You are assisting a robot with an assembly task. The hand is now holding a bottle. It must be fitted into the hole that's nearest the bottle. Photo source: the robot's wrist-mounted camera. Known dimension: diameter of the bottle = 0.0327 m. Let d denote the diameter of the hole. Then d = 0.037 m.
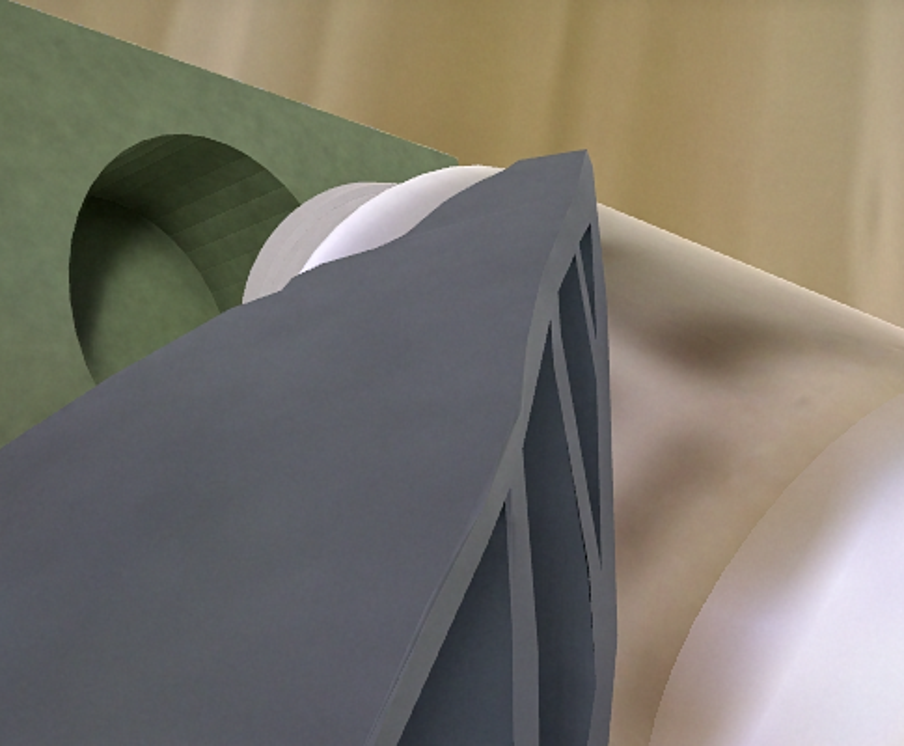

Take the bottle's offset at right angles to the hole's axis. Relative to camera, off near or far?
Near
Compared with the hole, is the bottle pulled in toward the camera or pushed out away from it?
Pulled in
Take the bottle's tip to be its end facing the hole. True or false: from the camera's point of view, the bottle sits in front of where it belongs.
True
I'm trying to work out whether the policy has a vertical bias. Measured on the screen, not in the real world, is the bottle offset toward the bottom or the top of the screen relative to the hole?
Bottom
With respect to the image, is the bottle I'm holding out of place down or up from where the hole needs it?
down
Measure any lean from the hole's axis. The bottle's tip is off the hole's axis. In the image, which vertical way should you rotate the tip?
Down
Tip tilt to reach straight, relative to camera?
26° toward the camera.
